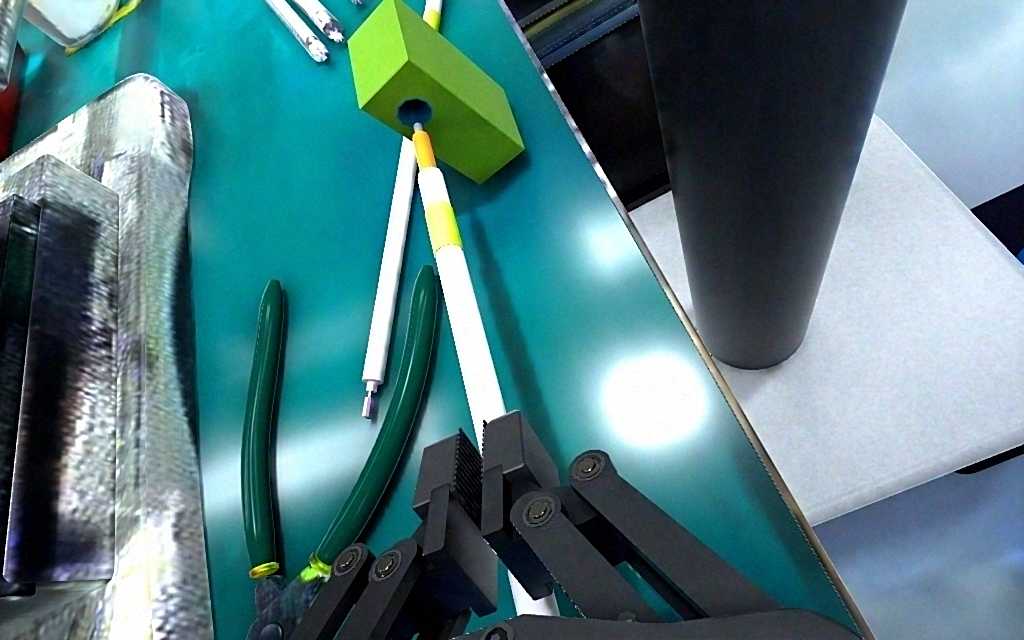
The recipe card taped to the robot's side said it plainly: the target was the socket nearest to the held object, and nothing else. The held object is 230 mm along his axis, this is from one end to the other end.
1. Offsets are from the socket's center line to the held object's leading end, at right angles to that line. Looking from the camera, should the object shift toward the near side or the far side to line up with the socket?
Near side
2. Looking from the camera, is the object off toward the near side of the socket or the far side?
Far side
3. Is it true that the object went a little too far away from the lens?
Yes
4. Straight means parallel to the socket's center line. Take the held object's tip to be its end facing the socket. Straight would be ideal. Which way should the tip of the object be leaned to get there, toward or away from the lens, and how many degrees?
Toward the lens, 6°
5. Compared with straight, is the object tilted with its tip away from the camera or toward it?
It's tilted with its tip away from the camera.
